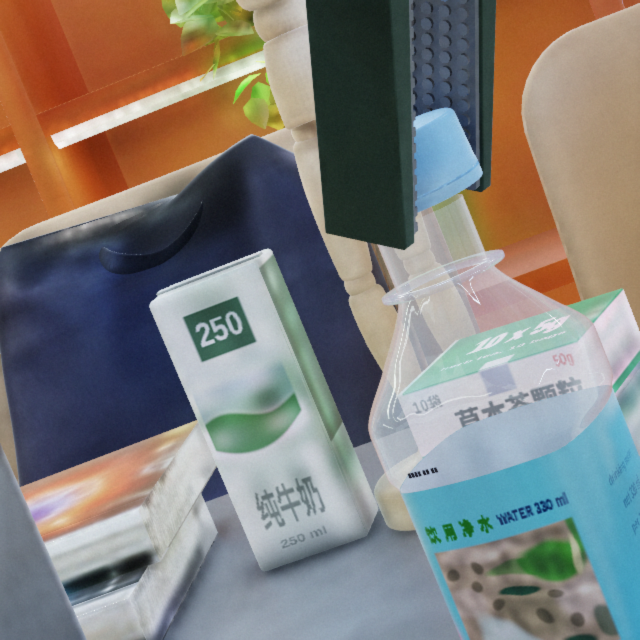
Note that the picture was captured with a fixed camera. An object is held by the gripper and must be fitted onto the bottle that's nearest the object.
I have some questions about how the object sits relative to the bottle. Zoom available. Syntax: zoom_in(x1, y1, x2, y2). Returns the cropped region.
zoom_in(310, 100, 580, 370)
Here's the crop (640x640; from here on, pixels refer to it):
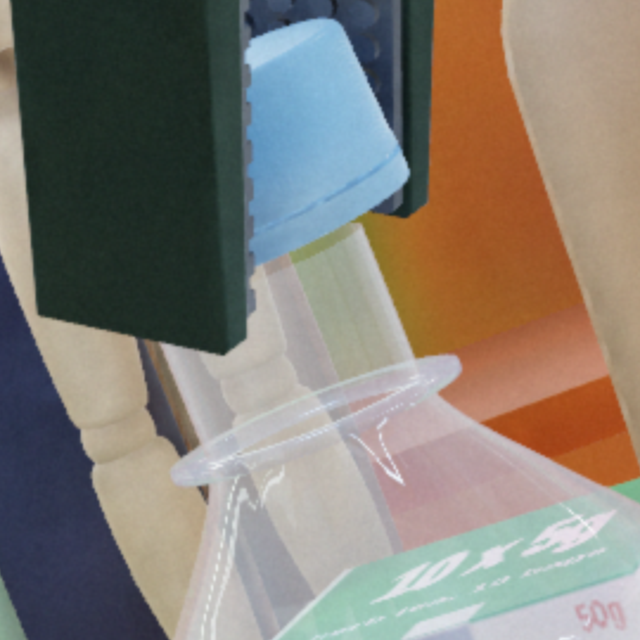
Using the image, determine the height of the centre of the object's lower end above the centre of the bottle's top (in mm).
20
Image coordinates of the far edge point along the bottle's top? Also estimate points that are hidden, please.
[304, 392]
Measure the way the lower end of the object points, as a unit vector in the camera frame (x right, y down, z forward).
[0.42, 0.89, 0.18]
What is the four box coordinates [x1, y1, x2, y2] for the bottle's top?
[167, 352, 458, 475]
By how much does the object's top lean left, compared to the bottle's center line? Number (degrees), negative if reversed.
3
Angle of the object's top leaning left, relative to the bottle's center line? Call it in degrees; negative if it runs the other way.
3
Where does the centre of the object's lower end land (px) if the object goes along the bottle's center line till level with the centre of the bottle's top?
[343, 400]
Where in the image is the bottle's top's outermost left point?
[167, 471]
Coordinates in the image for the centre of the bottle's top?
[312, 413]
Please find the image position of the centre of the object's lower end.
[277, 233]
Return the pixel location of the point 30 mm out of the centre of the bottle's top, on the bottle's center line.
[209, 156]
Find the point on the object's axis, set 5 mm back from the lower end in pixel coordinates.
[258, 191]
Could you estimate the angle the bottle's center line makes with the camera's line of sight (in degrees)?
82
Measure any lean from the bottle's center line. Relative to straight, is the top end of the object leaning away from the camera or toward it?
It leans 3 degrees toward the camera.
